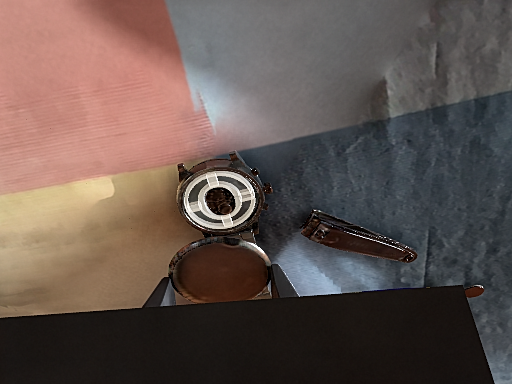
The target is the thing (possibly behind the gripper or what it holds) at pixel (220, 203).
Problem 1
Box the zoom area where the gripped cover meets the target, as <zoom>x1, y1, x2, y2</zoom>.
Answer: <zoom>90, 70, 360, 340</zoom>
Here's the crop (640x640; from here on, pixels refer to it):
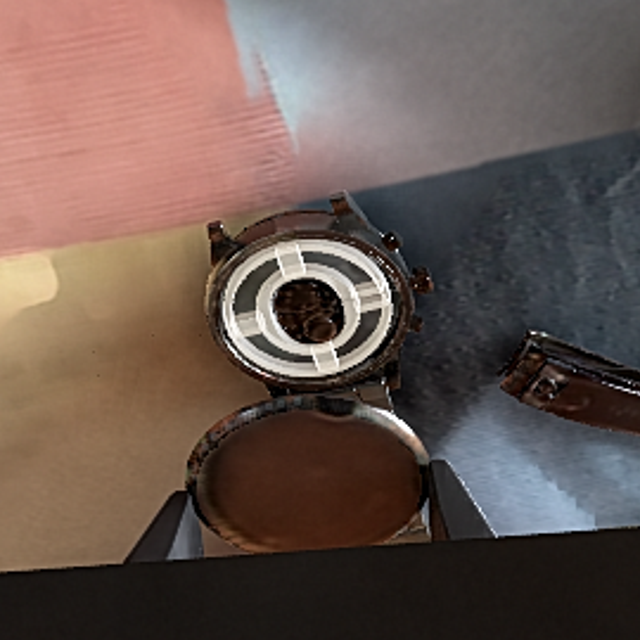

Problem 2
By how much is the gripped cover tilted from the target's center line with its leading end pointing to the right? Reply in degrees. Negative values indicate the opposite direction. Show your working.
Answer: Leading end at (309, 479)
10 mm back along its center line: (309, 529)
If it were straight, that would be at (310, 528)
The difference has a component of 1.0 px to the left
At about 6.59 px/mm, that's 1.0 / 6.59 = 0.2 mm
Its tail end leans asin(0.2 / 10) = 1° that way, so its leading end points to the right
So: 1

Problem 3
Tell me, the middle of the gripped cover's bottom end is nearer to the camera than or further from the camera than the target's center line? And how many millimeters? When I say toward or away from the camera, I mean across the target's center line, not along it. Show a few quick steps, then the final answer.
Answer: Leading end at (309, 479), target at (308, 315)
Gap along the axis ≈ 56.0 mm
Pushed straight on, it lands at (306, 276)
Its miss has a component of 39.4 px nearer to the camera
Scale that way ≈ 3.81 px/mm
Offset = 39.4 / 3.81 = 10.3 mm
So: nearer, 10.3 mm

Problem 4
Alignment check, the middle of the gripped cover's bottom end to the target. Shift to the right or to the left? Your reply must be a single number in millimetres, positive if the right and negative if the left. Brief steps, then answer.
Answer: Leading end at (309, 479), target at (308, 315)
Gap along the axis ≈ 56.0 mm
Pushed straight on, it lands at (306, 276)
Its miss has a component of 1.1 px to the left
Scale that way ≈ 4.78 px/mm
Offset = 1.1 / 4.78 = 0.2 mm
So: 0.2

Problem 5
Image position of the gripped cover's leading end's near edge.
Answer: (308, 390)

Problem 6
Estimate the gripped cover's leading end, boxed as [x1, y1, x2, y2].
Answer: [186, 391, 430, 555]

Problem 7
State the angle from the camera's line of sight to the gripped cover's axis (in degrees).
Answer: 48°

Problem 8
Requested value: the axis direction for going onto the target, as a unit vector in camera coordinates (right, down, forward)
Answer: [-0.08, -0.59, 0.80]

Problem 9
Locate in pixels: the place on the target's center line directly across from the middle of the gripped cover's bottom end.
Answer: (312, 521)

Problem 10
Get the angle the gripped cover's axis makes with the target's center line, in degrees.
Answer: 1°
